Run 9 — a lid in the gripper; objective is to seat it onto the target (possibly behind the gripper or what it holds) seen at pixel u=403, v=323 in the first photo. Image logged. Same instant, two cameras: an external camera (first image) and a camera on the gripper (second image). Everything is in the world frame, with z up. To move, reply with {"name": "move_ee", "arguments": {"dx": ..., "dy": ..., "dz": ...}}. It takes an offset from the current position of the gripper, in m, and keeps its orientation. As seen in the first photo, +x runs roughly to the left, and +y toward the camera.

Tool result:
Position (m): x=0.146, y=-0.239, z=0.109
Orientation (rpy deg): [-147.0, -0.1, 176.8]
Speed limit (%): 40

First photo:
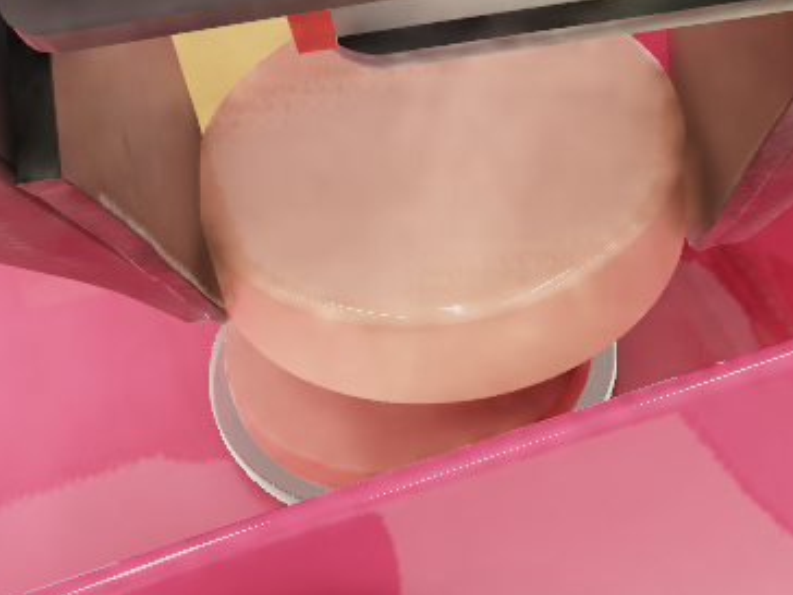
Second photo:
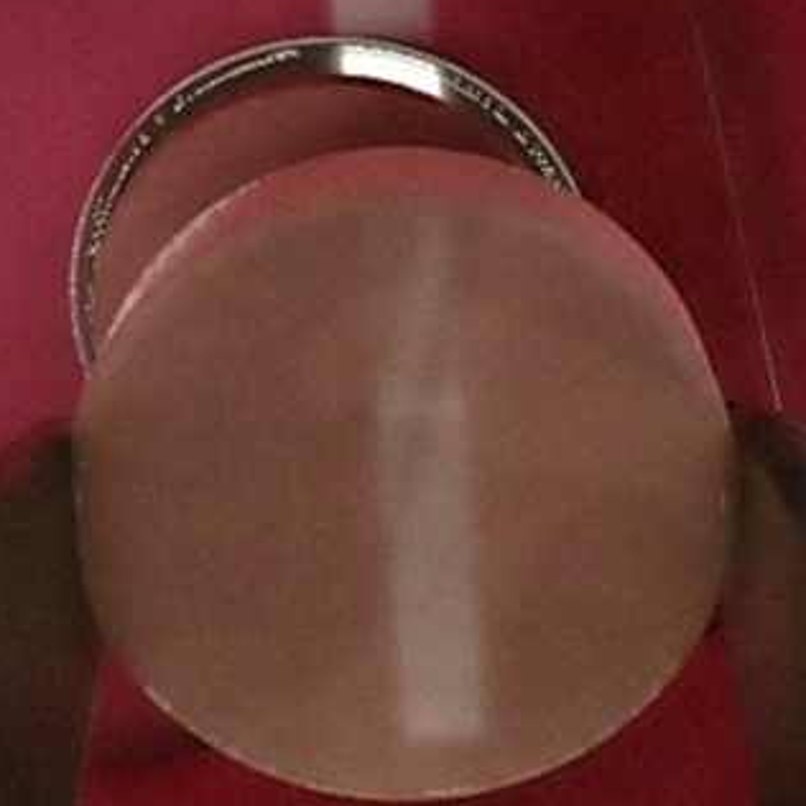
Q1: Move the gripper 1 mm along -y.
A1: {"name": "move_ee", "arguments": {"dx": 0.000, "dy": -0.001, "dz": 0.000}}
